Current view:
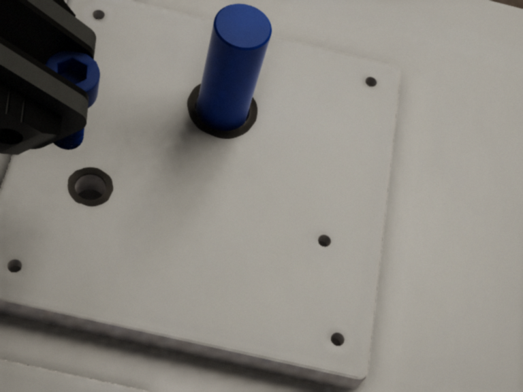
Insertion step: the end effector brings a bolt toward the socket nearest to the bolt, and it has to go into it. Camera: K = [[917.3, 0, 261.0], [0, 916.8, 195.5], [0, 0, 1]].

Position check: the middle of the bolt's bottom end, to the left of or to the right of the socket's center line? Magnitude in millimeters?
Left, 6 mm
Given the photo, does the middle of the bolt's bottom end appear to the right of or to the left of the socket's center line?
Left
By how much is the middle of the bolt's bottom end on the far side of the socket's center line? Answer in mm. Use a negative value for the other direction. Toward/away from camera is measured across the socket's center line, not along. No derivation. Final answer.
-2
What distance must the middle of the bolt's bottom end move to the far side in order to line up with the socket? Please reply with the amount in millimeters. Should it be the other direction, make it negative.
+2
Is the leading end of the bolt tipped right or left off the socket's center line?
Left
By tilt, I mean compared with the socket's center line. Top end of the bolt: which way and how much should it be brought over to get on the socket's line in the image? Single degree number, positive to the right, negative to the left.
-2.6°
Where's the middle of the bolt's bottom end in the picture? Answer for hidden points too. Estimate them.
[67, 137]
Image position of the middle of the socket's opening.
[90, 186]
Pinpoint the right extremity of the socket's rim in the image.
[106, 186]
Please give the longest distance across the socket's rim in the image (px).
31 px
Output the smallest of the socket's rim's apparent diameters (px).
27 px
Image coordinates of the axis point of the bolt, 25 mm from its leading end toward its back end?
[71, 79]
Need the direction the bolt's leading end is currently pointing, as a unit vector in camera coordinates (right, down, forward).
[-0.22, 0.48, 0.85]
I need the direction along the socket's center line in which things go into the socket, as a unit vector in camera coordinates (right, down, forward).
[-0.18, 0.47, 0.86]
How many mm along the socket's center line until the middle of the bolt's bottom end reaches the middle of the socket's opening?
29 mm
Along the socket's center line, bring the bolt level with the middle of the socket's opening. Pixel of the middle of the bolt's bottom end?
[67, 192]
